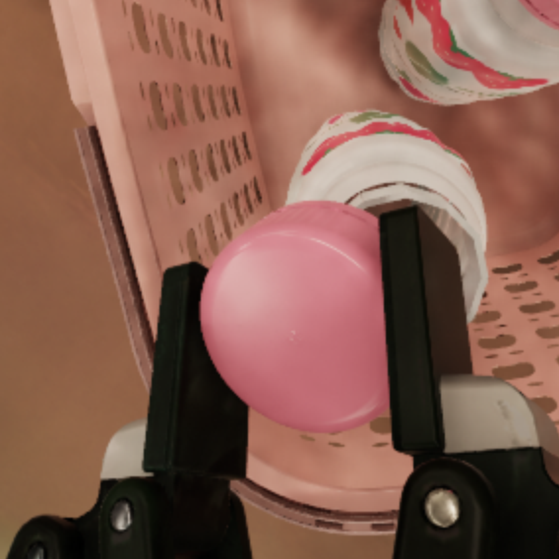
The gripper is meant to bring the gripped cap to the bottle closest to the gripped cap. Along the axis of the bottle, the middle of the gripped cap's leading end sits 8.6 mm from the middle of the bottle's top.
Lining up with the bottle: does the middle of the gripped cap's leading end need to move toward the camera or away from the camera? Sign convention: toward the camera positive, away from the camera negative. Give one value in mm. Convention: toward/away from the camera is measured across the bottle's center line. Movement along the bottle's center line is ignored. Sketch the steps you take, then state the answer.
Leading end at (327, 300), bottle at (402, 275)
Gap along the axis ≈ 8.6 mm
Pushed straight on, it lands at (328, 288)
Its miss has a component of 3.3 px away from the camera
Scale that way ≈ 4.72 px/mm
Offset = 3.3 / 4.72 = 0.7 mm
Answer: +0.7
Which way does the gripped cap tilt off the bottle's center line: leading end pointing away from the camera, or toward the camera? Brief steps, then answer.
Leading end at (327, 300)
10 mm back along its center line: (308, 322)
If it were straight, that would be at (326, 316)
The difference has a component of 4.5 px away from the camera
At about 5.38 px/mm, that's 4.5 / 5.38 = 0.8 mm
Its back end leans asin(0.8 / 10) = 5° that way, so its leading end points toward the camera
Answer: toward
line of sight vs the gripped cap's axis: 31°
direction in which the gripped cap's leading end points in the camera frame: [0.36, -0.29, 0.88]
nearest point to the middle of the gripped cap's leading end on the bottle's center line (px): (406, 286)
